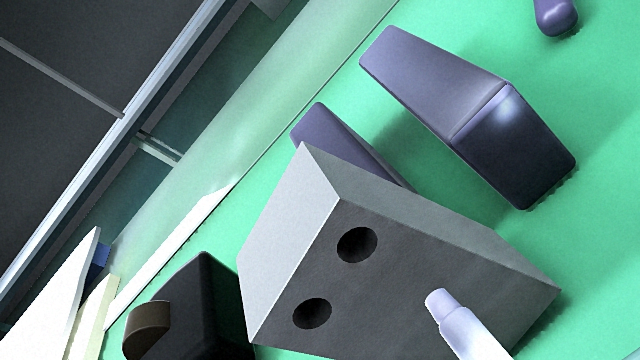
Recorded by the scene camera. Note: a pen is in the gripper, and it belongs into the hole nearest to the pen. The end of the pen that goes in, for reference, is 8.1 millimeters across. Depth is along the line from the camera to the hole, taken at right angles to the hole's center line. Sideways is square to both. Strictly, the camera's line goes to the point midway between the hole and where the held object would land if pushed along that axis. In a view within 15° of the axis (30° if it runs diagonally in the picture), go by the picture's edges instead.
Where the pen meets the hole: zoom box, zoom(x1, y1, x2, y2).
zoom(250, 110, 500, 360)
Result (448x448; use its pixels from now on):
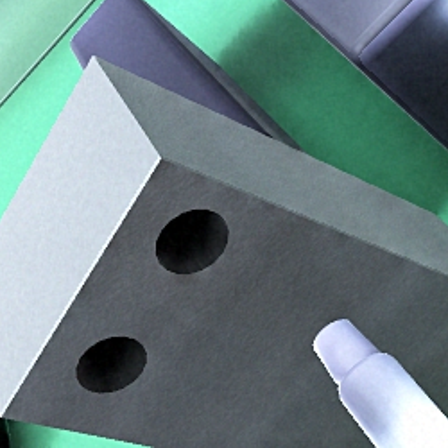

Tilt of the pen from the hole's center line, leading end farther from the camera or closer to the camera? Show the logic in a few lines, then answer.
Leading end at [332, 335]
10 mm back along its center line: [385, 400]
If it were straight, that would be at [377, 396]
The difference has a component of 9.2 px farther from the camera
At about 5.32 px/mm, that's 9.2 / 5.32 = 1.7 mm
Its rear end leans asin(1.7 / 10) = 10° that way, so its leading end points closer to the camera
Final answer: Closer

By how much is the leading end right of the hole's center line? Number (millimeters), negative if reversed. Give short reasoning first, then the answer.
Leading end at [332, 335], hole at [192, 242]
Gap along the axis ≈ 29.5 mm
Pushed straight in, it lands at [237, 209]
Its miss has a component of 55.5 px right
Scale that way ≈ 6.29 px/mm
Offset = 55.5 / 6.29 = 8.8 mm
Final answer: 8.8

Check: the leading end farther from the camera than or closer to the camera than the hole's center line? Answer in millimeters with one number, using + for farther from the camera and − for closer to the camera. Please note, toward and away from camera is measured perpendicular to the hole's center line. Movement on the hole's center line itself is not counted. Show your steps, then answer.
Leading end at [332, 335], hole at [192, 242]
Gap along the axis ≈ 29.5 mm
Pushed straight in, it lands at [237, 209]
Its miss has a component of 2.4 px closer to the camera
Scale that way ≈ 4.82 px/mm
Offset = 2.4 / 4.82 = 0.5 mm
Final answer: -0.5

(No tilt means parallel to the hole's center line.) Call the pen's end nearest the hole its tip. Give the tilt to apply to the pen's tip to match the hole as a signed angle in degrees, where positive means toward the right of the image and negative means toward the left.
+3°

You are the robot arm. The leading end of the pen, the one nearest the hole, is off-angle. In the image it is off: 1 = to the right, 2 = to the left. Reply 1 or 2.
2
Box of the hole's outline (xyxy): [155, 209, 228, 274]
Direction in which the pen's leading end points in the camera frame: [-0.39, -0.52, 0.76]
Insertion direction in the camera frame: [-0.27, -0.43, 0.86]
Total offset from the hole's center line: 8.8 mm
